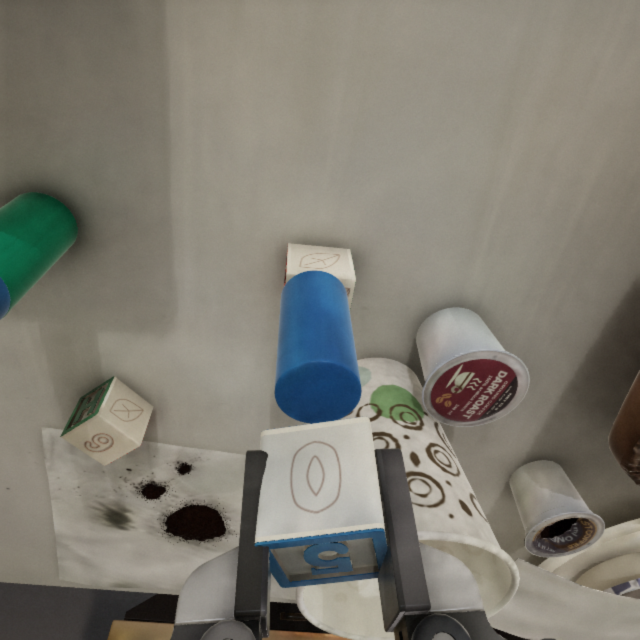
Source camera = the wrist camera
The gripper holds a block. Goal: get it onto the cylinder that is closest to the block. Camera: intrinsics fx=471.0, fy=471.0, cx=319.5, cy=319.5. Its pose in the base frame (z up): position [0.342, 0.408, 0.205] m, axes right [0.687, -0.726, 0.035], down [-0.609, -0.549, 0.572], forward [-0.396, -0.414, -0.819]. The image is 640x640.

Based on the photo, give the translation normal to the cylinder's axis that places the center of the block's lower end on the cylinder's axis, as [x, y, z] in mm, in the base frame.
[-2.4, -1.7, 0.0]

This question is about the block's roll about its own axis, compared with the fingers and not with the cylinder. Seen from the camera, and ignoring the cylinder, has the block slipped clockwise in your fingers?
No

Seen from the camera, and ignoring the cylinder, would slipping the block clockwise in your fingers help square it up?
Yes

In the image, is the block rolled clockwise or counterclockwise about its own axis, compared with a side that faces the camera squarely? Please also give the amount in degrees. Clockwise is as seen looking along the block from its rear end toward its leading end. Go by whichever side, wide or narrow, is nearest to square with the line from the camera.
Counterclockwise, 8°

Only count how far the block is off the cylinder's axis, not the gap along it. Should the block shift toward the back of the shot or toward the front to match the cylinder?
Toward the back

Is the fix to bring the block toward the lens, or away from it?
Away from the lens, 2.9 mm.

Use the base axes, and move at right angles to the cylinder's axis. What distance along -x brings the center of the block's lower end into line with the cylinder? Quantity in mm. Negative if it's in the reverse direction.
+2.4

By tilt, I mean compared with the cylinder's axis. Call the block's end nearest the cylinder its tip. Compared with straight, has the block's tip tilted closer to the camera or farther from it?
Closer to the camera.

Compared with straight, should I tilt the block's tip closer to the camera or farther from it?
Farther from the camera.

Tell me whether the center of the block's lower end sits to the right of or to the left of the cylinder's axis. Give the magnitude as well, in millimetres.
Right, 0.5 mm
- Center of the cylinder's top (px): (318, 394)
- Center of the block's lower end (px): (322, 452)
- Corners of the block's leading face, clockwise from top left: (259, 430), (369, 415), (378, 471), (283, 483)
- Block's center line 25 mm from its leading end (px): (327, 543)
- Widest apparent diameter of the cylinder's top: 88 px
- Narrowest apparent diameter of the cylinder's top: 63 px
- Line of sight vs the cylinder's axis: 44°
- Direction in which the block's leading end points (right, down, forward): [-0.04, -0.69, 0.72]
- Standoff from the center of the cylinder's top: 26.4 mm
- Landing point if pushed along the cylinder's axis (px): (319, 388)
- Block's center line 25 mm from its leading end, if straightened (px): (326, 535)
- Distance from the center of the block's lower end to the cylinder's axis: 2.9 mm
